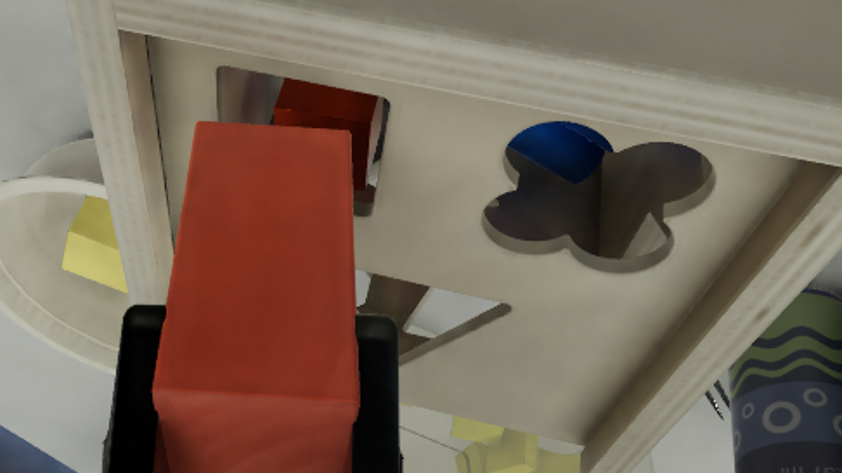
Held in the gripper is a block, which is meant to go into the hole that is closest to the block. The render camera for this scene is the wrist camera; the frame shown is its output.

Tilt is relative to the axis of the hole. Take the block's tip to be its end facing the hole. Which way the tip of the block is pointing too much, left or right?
It points too much to the left.

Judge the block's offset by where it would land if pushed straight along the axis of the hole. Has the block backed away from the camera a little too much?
No

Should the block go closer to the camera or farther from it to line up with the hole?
Farther

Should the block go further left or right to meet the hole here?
right

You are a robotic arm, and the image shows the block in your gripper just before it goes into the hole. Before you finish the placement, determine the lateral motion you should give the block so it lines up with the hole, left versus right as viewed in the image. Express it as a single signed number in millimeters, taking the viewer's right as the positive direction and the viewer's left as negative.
+2.8 mm

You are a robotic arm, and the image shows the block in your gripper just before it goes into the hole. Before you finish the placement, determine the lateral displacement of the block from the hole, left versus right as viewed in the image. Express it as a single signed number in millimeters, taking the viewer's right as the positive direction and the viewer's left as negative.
-2.8 mm

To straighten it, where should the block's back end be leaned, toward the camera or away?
It should be leaned away from the camera.
